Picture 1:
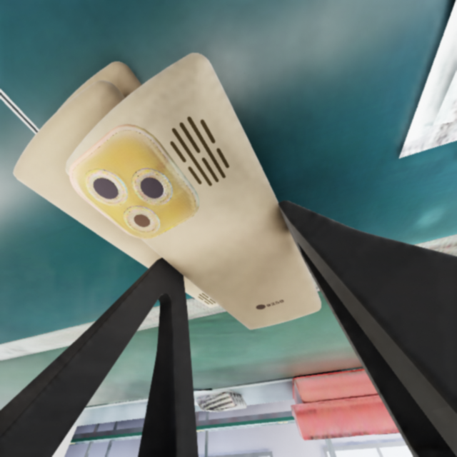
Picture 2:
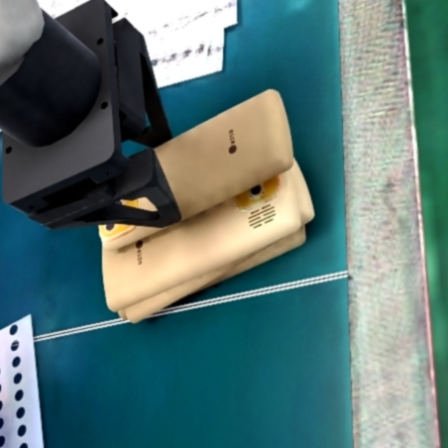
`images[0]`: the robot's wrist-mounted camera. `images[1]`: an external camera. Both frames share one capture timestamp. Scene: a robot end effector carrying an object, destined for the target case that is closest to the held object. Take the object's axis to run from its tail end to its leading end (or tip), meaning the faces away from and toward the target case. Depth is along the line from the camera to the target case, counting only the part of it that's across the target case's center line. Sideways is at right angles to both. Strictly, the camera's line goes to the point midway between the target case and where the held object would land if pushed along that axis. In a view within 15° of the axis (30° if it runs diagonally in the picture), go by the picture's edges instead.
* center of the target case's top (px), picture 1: [178, 252]
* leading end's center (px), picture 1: [237, 255]
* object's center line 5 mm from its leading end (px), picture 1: [238, 263]
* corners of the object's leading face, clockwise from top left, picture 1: [58, 161], [204, 30], [322, 300], [247, 322]
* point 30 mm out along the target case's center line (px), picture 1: [165, 308]
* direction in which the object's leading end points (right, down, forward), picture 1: [-0.04, -0.60, 0.80]
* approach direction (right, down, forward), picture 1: [-0.06, -0.62, 0.78]
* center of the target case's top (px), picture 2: [188, 228]
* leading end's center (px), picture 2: [191, 174]
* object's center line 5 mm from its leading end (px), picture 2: [185, 170]
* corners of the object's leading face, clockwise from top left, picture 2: [100, 181], [280, 87], [297, 166], [105, 257]
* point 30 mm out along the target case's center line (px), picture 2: [157, 208]
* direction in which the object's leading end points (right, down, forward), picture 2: [0.51, 0.37, 0.78]
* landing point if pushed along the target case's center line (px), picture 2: [198, 179]
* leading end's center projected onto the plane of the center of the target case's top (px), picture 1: [235, 244]

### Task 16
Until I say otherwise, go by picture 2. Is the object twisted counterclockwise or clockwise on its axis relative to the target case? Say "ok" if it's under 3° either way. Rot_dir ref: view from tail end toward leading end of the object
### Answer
ok

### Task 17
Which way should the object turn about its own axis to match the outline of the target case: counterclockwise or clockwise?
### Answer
counterclockwise

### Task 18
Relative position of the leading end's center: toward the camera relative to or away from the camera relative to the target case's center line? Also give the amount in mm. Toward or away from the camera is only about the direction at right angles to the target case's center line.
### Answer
away, 15.0 mm

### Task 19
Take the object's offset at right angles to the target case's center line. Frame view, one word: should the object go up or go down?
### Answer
down

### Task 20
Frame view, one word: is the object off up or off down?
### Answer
up

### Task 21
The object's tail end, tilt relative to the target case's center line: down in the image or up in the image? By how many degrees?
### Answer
down, 1°

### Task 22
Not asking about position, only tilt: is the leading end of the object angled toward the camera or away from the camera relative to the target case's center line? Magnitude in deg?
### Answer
toward, 1°

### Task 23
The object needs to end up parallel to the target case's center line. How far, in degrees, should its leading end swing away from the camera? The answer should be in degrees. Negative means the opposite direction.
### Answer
1
